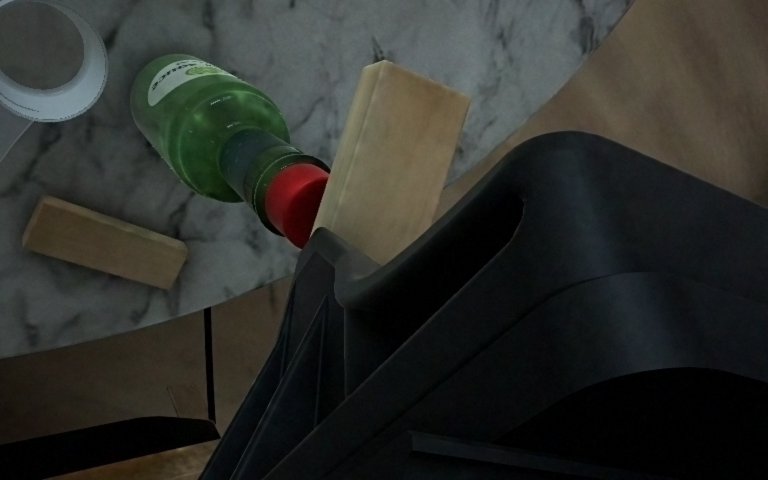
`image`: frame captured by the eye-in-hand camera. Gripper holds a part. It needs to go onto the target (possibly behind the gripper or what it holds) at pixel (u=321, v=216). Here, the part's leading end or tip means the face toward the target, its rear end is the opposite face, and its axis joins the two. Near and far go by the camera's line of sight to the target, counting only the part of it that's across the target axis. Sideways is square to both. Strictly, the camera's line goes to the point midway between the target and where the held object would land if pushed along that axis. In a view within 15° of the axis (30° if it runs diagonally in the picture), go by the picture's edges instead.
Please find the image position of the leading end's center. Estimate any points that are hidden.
x=362, y=221

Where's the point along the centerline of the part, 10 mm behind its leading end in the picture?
x=375, y=225

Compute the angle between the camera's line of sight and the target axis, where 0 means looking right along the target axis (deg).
32°

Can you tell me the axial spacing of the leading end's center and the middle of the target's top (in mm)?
19.6 mm

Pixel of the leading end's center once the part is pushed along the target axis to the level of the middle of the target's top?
x=330, y=198

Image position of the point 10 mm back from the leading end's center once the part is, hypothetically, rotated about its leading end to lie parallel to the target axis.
x=381, y=234

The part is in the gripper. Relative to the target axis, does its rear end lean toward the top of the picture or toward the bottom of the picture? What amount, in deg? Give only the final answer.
up, 6°

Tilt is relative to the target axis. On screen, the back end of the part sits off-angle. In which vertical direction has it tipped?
Up

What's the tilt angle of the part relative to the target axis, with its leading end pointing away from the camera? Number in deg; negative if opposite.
+16

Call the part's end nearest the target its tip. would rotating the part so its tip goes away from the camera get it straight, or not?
no

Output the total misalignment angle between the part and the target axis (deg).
17°

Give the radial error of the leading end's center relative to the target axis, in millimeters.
5.8 mm
